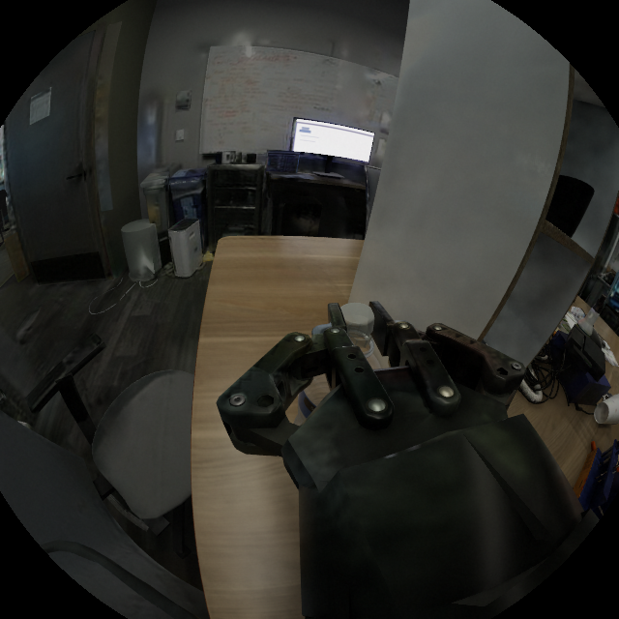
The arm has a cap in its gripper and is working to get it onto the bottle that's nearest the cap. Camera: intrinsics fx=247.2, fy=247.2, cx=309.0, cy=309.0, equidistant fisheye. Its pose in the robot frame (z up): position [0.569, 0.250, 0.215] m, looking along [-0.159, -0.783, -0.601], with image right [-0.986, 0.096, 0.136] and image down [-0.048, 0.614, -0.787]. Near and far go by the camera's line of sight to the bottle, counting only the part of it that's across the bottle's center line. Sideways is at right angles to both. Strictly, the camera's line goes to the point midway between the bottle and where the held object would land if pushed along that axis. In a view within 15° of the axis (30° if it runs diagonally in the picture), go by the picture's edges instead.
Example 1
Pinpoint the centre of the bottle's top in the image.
[359, 330]

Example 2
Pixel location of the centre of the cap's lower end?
[355, 325]

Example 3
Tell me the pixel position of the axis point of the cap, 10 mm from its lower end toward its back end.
[356, 313]

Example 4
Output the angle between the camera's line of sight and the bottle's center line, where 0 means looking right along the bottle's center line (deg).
51

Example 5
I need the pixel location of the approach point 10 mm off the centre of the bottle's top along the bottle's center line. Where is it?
[363, 319]

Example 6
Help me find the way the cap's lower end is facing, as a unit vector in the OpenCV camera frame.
[0.04, 0.82, 0.57]

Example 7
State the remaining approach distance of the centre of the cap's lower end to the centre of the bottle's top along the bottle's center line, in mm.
4.0 mm

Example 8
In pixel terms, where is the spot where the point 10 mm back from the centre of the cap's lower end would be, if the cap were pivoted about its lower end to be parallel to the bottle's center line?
[359, 314]

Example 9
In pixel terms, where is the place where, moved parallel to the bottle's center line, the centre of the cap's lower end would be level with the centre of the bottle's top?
[353, 330]

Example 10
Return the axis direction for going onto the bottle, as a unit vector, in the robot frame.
[0.00, 0.00, -1.00]

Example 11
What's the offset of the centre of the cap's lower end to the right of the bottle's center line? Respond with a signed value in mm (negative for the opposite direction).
-3.8

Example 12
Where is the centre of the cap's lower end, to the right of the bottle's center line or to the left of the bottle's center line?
left

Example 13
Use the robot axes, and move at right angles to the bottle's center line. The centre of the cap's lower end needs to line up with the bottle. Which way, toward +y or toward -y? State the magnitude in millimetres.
0.6 mm +y

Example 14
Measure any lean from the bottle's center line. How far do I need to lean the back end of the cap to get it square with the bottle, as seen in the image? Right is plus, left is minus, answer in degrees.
10°

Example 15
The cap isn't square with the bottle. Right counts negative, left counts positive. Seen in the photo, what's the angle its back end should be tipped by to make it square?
-10°

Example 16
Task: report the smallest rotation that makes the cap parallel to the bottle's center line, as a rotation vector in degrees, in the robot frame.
[-4, -10, 0]

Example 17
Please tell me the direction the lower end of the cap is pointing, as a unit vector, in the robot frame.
[-0.17, 0.06, -0.98]
